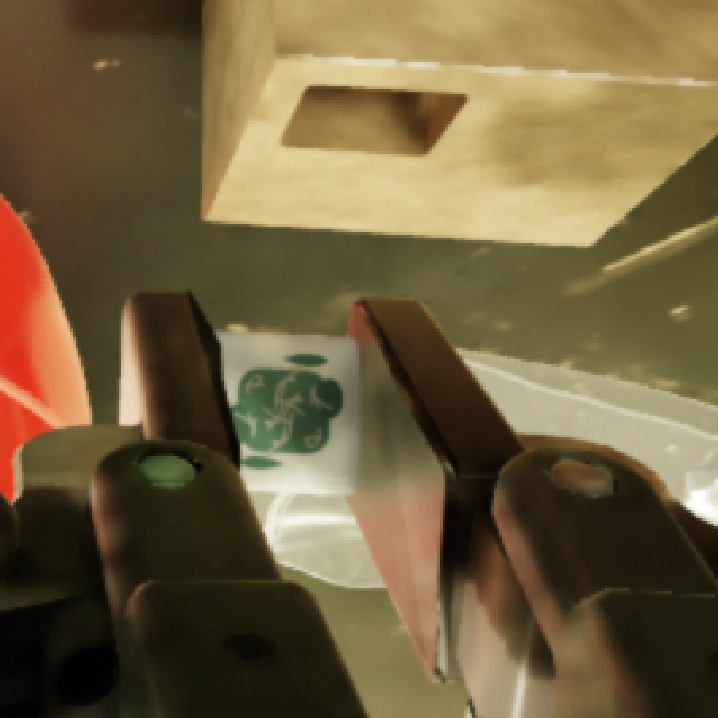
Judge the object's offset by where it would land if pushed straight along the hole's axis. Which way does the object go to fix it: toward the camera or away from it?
Away from the camera, 3 mm.
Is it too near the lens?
Yes
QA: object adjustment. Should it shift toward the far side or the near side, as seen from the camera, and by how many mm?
Far side, 3 mm
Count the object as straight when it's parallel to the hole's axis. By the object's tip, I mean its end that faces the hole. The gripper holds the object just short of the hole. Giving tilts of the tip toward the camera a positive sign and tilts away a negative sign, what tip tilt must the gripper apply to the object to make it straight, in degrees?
-10.8°
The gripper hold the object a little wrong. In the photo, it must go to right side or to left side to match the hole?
Right side
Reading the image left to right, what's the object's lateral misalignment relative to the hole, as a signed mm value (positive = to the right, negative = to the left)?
-11 mm
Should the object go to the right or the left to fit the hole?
It should go to the right.
